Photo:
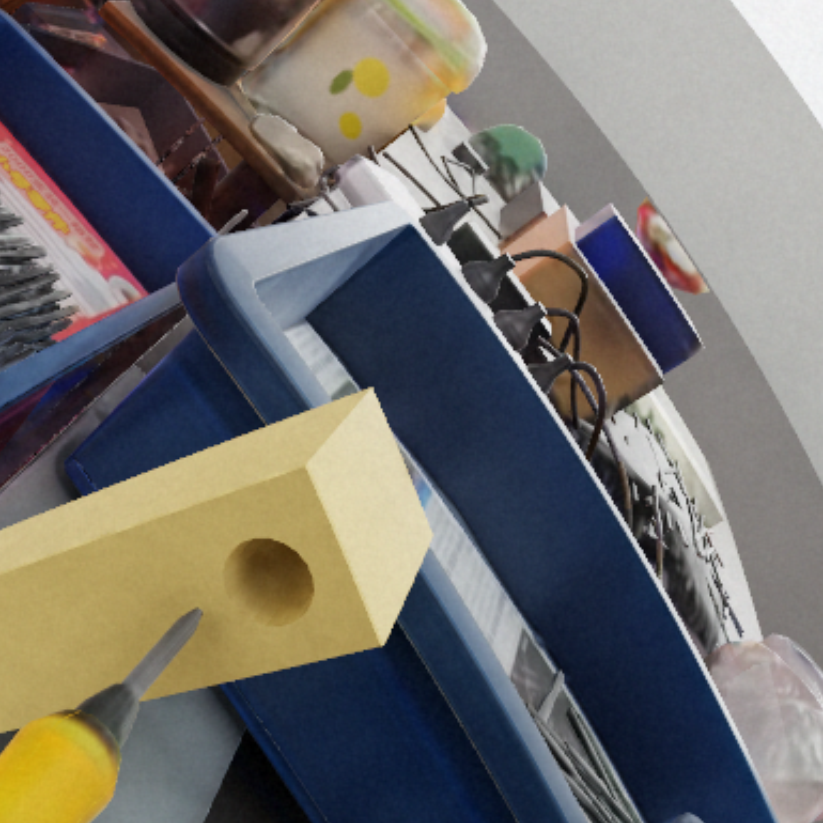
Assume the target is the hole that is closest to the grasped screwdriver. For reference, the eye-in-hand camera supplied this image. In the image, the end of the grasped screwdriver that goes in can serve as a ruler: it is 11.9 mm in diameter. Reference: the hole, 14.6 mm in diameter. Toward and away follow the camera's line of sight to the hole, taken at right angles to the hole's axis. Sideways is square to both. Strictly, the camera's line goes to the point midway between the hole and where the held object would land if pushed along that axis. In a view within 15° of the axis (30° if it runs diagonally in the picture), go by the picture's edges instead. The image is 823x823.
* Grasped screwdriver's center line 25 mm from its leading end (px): (127, 694)
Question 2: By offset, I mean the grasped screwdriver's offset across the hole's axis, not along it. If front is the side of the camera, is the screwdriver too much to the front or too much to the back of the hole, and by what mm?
Too much to the back, 10 mm.
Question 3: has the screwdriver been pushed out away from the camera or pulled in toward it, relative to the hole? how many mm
pushed out away from the camera, 10 mm
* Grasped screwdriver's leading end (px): (197, 612)
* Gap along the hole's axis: 3 mm
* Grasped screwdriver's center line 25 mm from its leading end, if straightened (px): (128, 693)
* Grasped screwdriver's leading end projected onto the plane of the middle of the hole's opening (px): (206, 602)
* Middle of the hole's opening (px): (267, 582)
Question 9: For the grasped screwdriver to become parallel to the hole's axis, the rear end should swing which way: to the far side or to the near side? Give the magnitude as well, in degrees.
1 degree to the near side
